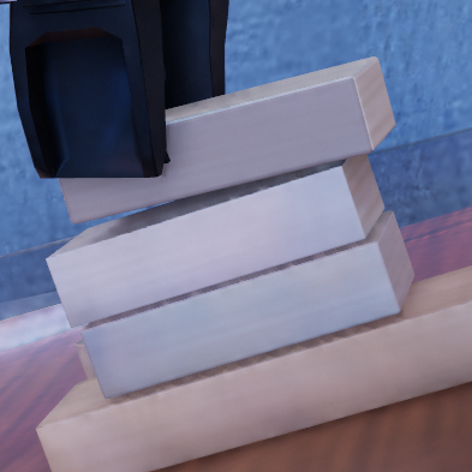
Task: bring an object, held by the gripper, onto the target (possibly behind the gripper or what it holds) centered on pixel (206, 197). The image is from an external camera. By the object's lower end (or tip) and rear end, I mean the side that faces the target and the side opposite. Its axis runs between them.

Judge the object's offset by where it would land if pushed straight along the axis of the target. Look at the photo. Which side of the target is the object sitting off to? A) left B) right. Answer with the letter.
B
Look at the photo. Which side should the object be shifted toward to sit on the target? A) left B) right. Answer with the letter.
A
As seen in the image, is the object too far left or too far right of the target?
Too far right
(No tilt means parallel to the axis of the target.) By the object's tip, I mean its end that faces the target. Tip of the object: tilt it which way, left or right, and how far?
3.7° to the right
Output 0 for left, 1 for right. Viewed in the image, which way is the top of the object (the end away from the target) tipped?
1
